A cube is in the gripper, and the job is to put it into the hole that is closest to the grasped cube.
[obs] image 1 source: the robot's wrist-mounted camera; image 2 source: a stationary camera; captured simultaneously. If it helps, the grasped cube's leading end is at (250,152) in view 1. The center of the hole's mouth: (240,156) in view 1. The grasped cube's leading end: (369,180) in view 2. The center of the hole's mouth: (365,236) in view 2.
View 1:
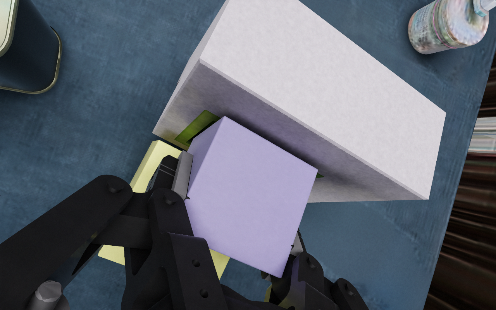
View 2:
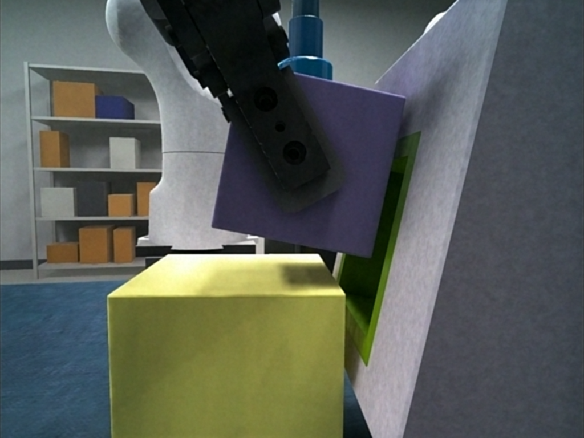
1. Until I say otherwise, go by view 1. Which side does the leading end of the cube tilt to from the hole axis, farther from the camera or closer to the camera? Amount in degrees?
0°
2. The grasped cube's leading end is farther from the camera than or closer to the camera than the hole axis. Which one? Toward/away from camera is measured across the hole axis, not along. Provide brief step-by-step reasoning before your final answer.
View 1: leading end at (250,152), hole at (240,156)
View 2: leading end at (369,180), hole at (365,236)
Let g be the gap along the axis, d the offset away from view 1's camera, and s the offset to the right in view 1
s ≈ 3.9 mm
In view 1 it looks -3.6 mm out along the axis: 0.95 g + 0.3 d = -3.6
In view 2 it looks -20.5 mm across the axis (down is positive): 0.97 d - 0.24 s = -20.5
Solving: g = 2.6 mm, d = -20.2 mm
=> Closer
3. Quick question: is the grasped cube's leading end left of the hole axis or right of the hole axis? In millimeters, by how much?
Right, 3.9 mm
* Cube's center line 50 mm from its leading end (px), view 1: (209,248)
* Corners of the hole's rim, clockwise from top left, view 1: (185,142), (213,120), (307,172), (259,180)
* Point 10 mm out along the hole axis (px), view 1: (234,171)
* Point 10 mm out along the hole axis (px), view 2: (339,231)
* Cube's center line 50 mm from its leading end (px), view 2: (234,152)
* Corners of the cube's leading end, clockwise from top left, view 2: (368,122), (407,96), (371,259), (343,238)
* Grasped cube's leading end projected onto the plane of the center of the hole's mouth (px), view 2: (376,181)
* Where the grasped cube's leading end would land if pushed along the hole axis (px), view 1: (252,147)
